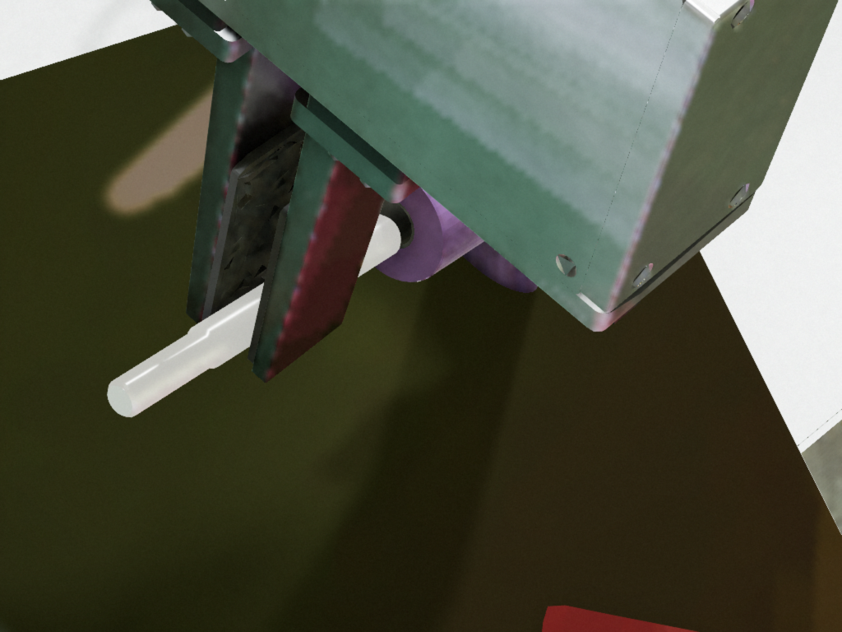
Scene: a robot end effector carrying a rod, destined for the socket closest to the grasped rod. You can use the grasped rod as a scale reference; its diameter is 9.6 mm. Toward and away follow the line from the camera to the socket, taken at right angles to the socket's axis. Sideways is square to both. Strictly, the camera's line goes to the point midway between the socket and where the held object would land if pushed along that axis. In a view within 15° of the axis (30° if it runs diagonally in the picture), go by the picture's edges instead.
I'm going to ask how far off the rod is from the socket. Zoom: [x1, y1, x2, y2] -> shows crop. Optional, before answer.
[340, 180, 440, 280]
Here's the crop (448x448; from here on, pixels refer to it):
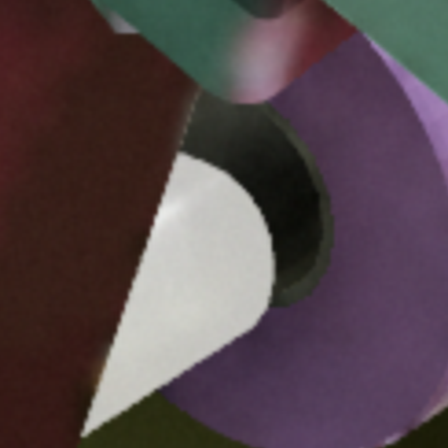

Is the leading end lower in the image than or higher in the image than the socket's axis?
Lower

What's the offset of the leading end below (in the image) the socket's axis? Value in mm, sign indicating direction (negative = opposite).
+1.1

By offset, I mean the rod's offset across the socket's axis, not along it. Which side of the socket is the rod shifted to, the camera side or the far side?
The far side, 1.4 mm.

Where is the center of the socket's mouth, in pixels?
[235, 192]

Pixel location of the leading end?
[211, 234]

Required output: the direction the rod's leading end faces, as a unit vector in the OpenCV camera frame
[0.62, -0.41, 0.67]

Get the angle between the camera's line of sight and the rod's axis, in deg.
48 degrees

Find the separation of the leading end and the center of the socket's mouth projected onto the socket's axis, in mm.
1.5 mm

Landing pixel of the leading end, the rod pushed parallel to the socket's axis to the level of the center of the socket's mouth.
[230, 221]

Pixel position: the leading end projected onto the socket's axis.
[216, 205]

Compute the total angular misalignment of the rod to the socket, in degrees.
0 degrees
